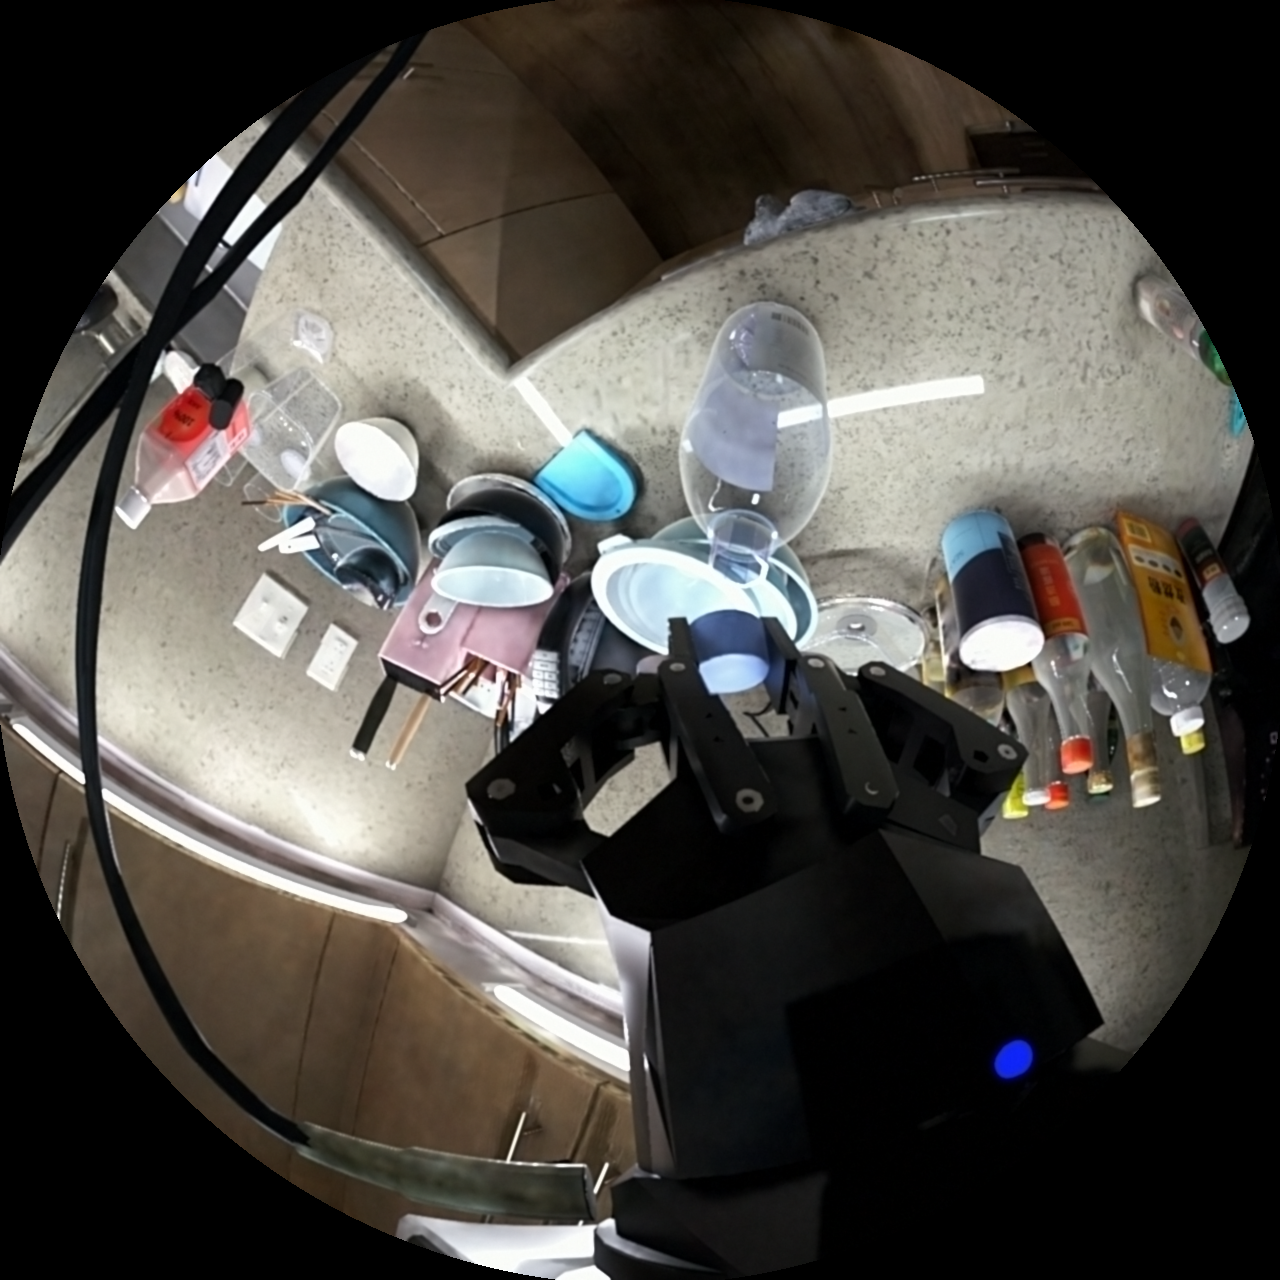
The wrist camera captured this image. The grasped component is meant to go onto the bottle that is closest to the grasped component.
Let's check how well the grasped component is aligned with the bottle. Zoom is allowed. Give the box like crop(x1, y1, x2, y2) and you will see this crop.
crop(620, 510, 810, 700)
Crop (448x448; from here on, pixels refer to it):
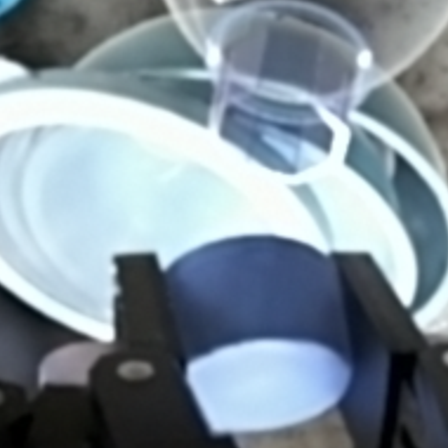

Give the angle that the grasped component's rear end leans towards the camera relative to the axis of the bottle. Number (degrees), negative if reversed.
3

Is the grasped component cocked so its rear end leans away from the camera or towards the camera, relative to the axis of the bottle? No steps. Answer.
Towards

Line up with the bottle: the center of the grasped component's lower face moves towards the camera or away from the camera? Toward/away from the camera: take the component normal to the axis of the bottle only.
Towards

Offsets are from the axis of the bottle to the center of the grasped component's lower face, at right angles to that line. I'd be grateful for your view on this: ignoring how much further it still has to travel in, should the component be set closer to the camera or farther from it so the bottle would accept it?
closer

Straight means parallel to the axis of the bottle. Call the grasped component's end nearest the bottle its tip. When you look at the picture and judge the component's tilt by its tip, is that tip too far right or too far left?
The tip is too far left.
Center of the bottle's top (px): (276, 136)
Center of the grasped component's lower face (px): (246, 288)
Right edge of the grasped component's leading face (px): (336, 286)
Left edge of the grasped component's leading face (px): (153, 291)
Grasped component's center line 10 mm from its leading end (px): (253, 341)
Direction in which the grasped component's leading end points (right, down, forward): [0.00, -0.83, 0.56]
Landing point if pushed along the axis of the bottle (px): (269, 166)
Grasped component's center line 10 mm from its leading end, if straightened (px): (235, 342)
